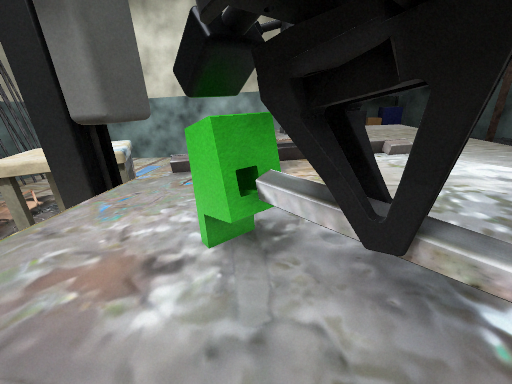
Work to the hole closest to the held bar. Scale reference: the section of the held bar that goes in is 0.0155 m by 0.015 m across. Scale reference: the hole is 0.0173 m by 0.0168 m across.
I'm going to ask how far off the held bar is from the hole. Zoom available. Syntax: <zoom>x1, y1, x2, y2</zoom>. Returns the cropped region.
<zoom>200, 120, 340, 260</zoom>
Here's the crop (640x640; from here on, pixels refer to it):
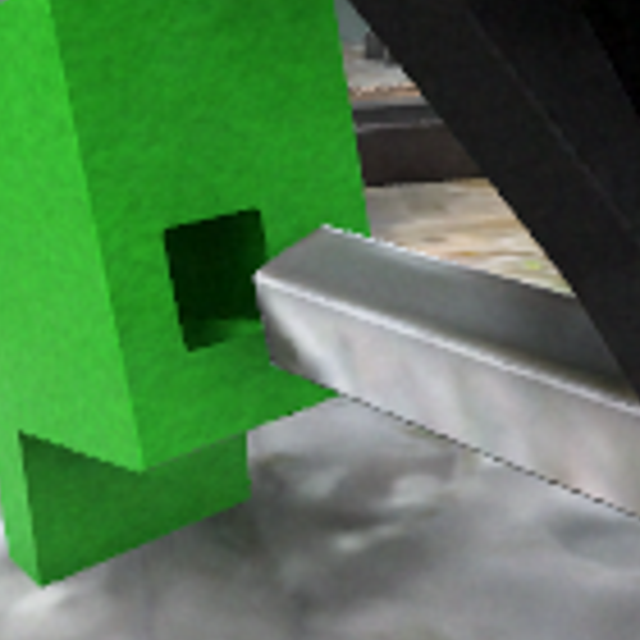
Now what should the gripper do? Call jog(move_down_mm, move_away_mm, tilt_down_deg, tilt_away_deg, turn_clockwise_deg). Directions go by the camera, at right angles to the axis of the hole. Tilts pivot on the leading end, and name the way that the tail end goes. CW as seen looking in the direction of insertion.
jog(-1.8, -6.1, -14, -12, 15)
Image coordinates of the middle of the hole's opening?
(223, 278)
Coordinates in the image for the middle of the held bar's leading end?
(294, 293)
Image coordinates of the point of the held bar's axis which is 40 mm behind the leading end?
(558, 388)
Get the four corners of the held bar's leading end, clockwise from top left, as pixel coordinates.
(247, 272), (321, 220), (335, 313), (266, 366)
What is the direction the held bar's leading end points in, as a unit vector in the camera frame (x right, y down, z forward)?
[-0.72, -0.29, 0.64]
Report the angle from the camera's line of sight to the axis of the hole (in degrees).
34 degrees
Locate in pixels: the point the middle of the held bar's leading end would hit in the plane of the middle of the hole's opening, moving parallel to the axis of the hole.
(258, 292)
